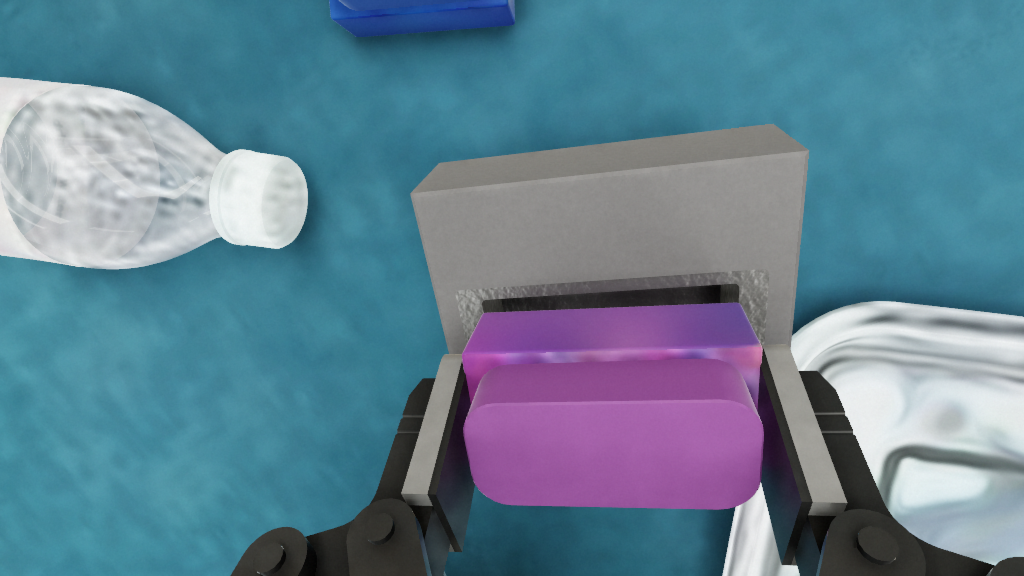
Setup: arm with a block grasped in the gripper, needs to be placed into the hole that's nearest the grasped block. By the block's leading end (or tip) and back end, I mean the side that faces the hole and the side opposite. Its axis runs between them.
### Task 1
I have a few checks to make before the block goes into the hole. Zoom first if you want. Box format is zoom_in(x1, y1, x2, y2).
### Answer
zoom_in(410, 66, 920, 576)
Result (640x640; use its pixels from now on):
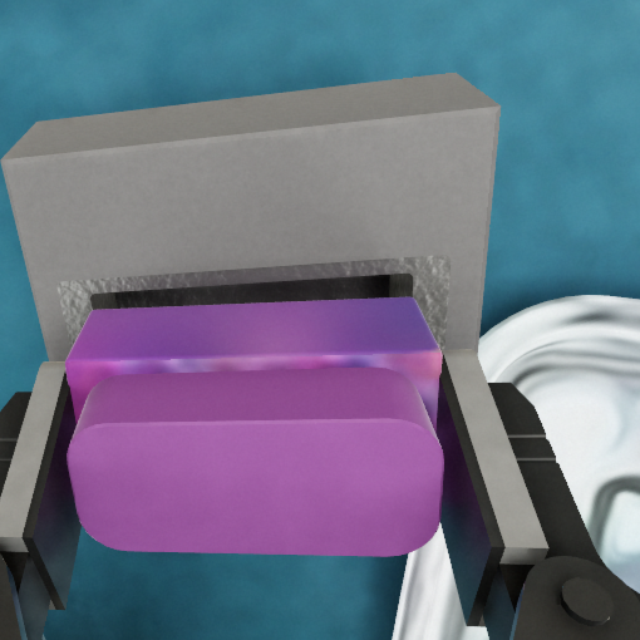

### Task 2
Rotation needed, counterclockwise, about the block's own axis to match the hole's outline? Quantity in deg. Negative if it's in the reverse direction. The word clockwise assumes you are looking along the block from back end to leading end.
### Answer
1.4

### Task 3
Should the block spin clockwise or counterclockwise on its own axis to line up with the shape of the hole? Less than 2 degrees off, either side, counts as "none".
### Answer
none

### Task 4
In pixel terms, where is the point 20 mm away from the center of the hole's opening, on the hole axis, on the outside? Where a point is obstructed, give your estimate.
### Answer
(251, 412)

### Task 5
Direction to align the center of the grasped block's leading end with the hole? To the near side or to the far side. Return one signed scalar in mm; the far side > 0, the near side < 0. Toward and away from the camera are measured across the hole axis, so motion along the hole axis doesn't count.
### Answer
0.4

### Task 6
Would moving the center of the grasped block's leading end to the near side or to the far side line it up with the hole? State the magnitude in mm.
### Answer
Far side, 0.4 mm

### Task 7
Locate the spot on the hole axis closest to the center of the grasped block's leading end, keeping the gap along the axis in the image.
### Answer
(250, 372)

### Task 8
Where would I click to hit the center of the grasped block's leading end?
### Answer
(249, 370)

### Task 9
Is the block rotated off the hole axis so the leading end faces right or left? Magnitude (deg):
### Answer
0.0 degrees

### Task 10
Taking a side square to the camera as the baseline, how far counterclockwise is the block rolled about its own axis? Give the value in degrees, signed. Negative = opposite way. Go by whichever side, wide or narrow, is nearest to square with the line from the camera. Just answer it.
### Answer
1.3

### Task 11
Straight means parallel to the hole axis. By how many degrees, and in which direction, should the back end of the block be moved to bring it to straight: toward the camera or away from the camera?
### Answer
4.6°, away from the camera

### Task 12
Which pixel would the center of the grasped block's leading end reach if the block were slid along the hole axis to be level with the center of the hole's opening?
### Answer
(248, 350)

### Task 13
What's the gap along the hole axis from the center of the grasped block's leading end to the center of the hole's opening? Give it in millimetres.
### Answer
7.3 mm

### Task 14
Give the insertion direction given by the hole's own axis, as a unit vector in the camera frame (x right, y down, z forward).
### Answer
[0.14, -0.47, 0.87]

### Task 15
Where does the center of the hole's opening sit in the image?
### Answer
(249, 352)

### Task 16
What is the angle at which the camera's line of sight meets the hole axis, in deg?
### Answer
33.8 degrees

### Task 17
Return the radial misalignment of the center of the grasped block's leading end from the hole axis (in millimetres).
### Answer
0.4 mm
